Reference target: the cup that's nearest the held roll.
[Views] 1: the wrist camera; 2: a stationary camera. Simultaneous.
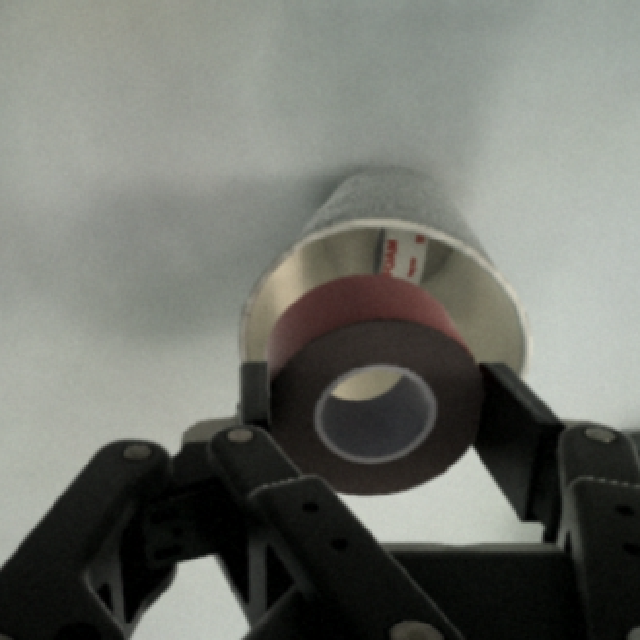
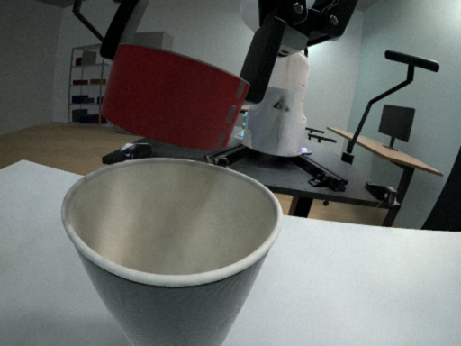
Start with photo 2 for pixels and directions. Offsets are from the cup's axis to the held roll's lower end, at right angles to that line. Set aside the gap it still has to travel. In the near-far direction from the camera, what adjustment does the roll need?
Move it nearer the camera.
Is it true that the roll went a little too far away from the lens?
Yes
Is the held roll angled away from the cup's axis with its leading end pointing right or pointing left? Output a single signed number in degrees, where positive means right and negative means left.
-12.1
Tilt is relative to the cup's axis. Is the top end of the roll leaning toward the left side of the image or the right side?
Right side
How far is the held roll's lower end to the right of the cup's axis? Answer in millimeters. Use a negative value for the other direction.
-4.2
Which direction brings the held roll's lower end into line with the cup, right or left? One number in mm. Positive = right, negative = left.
4.2
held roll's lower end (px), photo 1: (360, 362)
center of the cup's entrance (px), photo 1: (376, 354)
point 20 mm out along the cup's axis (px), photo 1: (374, 385)
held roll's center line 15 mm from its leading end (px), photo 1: (369, 392)
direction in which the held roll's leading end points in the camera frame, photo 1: [0.05, -0.50, 0.86]
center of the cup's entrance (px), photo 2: (172, 194)
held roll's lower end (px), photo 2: (165, 123)
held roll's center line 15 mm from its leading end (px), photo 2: (177, 87)
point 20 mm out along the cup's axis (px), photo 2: (175, 145)
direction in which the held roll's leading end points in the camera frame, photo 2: [-0.35, 0.88, 0.33]
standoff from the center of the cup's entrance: 26.0 mm
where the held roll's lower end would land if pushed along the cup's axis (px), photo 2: (162, 183)
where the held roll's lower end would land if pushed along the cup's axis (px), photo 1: (365, 323)
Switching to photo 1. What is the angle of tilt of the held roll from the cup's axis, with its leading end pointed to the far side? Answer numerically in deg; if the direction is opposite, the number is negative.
-2.9
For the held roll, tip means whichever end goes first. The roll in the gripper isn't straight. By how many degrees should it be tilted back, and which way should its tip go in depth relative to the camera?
2.9°, tip away from the camera
